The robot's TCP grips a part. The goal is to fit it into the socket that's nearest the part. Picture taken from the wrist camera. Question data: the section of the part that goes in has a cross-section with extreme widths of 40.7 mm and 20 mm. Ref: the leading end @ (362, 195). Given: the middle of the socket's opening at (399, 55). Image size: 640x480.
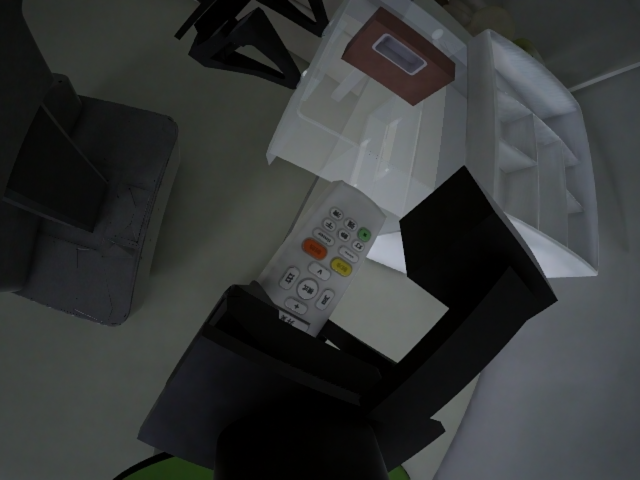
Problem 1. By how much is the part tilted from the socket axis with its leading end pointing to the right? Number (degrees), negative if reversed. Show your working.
Leading end at (362, 195)
50 mm back along its center line: (317, 262)
If it were straight, that would be at (339, 272)
The difference has a component of 24.2 px to the left
At about 1.68 px/mm, that's 24.2 / 1.68 = 14.4 mm
Its tail end leans asin(14.4 / 50) = 17° that way, so its leading end points to the right
=> 17
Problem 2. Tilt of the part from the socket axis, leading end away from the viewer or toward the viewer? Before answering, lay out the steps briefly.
If it were straight, the part would be seen about 66° from end-on
It's seen about 76° from end-on
Its tail end leans 76 - 66 = 10° away from the viewer, so its leading end points toward the viewer
=> Toward
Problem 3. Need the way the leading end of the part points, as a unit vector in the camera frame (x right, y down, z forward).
[0.56, -0.83, 0.04]
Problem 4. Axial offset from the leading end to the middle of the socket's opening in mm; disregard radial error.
143.6 mm
